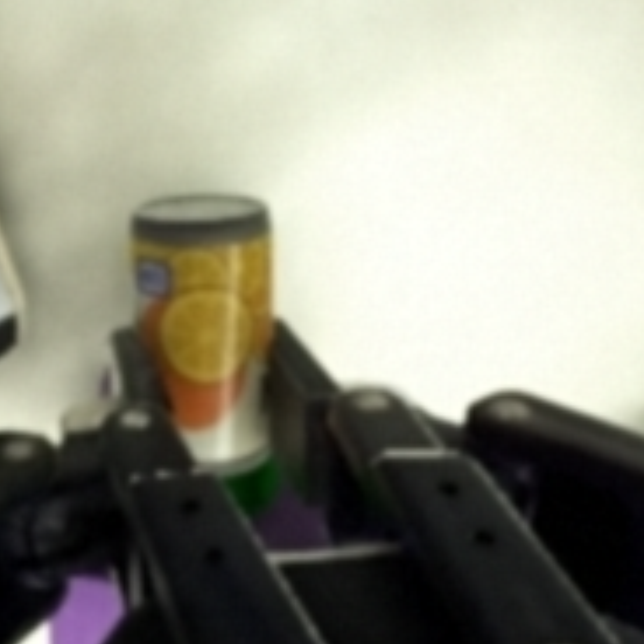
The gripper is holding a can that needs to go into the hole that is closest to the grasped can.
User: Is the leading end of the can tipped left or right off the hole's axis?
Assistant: right
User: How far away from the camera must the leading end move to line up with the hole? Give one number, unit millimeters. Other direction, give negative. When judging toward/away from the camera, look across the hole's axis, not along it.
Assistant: 0.1
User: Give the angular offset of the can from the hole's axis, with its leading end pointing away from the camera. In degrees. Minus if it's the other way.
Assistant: -12
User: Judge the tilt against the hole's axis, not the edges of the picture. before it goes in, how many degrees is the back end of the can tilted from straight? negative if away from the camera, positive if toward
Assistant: -12°
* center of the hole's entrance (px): x=202, y=469
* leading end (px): x=204, y=445
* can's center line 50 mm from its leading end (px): x=199, y=211
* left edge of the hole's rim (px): x=135, y=461
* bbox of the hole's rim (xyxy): [135, 426, 270, 518]
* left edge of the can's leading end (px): x=139, y=443
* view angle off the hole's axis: 48 deg
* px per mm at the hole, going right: 4.8
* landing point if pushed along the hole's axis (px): x=202, y=469
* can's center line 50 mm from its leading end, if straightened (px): x=218, y=229
